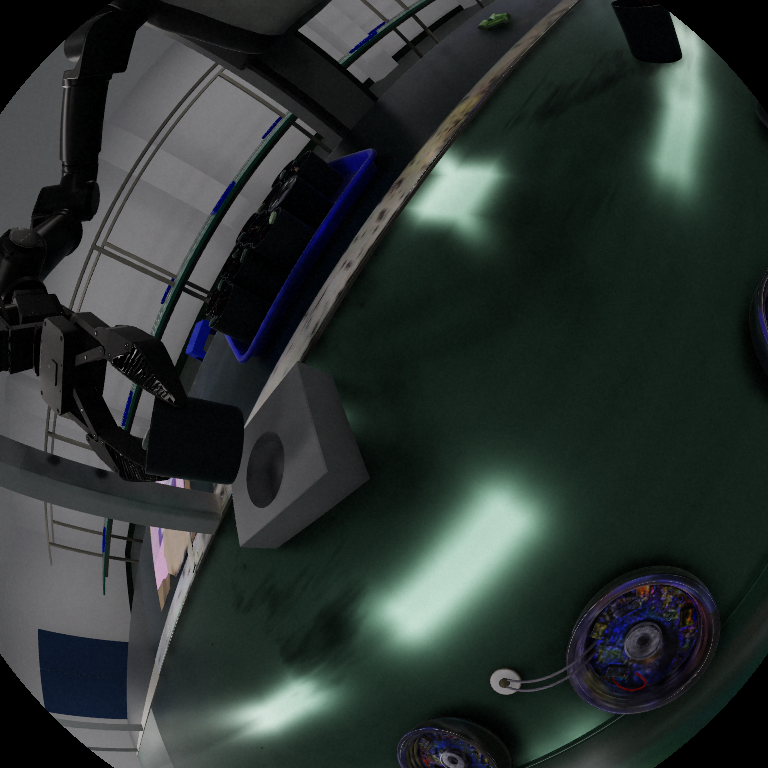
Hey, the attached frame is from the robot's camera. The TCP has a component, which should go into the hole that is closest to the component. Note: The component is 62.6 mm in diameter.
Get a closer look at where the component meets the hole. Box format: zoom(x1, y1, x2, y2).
zoom(110, 350, 320, 560)
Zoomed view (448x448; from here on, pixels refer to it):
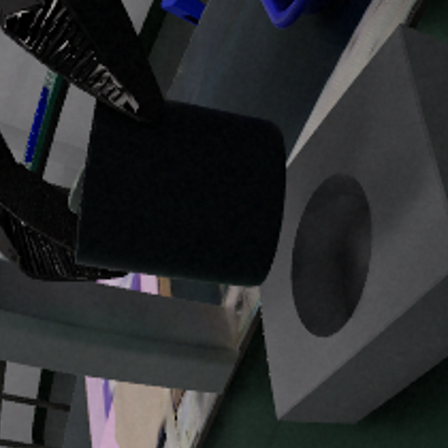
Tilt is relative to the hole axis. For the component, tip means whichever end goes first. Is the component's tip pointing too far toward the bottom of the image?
No
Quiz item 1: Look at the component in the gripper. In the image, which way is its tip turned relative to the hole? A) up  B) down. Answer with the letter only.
A
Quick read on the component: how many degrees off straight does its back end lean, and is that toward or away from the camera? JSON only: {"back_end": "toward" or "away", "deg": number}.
{"back_end": "away", "deg": 7.6}
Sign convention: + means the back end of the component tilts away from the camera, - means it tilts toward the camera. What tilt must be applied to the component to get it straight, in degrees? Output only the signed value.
-7.6
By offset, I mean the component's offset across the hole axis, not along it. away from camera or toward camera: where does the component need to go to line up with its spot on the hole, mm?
toward camera, 8.8 mm
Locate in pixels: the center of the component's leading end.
(264, 204)
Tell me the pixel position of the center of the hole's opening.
(327, 254)
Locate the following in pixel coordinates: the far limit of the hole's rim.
(293, 245)
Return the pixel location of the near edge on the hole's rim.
(369, 264)
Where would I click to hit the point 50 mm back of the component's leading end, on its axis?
(134, 182)
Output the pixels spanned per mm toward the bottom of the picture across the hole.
2.6
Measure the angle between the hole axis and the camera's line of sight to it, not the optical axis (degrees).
62.3°
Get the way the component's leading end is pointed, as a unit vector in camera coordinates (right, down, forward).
[0.75, 0.21, 0.62]
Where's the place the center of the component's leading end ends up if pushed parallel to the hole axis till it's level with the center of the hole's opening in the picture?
(323, 218)
